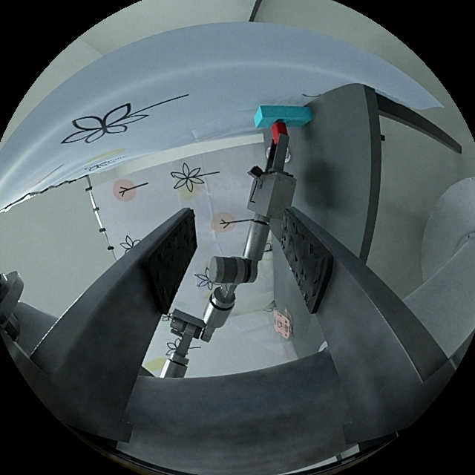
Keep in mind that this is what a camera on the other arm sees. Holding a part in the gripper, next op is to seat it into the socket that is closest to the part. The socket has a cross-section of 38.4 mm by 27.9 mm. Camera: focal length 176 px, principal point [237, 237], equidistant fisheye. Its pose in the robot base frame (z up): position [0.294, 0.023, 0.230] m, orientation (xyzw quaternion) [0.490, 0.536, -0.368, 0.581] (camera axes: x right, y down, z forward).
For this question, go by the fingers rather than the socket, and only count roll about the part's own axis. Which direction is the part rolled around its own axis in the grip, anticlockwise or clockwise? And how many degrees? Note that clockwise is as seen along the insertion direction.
Can't tell exactly from this view: somewhere between 12 deg clockwise and 19 deg anticlockwise. A closer look or another angle would help.
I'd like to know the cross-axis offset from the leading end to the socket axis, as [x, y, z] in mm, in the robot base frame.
[0.0, 15.0, -2.8]
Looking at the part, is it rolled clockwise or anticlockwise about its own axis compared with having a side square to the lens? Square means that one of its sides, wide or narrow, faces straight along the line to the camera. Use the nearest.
Clockwise
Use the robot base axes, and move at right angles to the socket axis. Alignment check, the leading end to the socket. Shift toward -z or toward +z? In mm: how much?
Can't tell exactly from this view: somewhere between 9.0 mm -z and 2.0 mm +z. I'd look again from closer, or from another side.
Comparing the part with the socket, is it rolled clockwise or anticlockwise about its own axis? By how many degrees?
Hard to tell from this view: somewhere between 8 deg clockwise and 23 deg anticlockwise. I'd look again from closer, or from another side.
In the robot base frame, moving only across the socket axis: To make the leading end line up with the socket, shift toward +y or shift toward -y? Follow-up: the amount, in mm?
Unclear from this view: somewhere between 11.0 mm +y and 31.0 mm +y. A closer look or another angle would help.
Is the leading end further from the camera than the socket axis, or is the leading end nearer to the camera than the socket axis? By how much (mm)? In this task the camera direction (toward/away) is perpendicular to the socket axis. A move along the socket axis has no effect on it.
Hard to tell from this view: somewhere between 6.0 mm further and 35.0 mm further. I'd look again from closer, or from another side.
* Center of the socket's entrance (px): [281, 121]
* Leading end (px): [278, 124]
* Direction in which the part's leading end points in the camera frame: [-0.17, -0.94, -0.28]
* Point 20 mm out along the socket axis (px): [282, 129]
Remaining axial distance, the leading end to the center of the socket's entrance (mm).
Hard to tell from this far: roughly 0 to 40 mm. A closer look would settle it.
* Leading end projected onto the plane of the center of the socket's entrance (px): [277, 123]
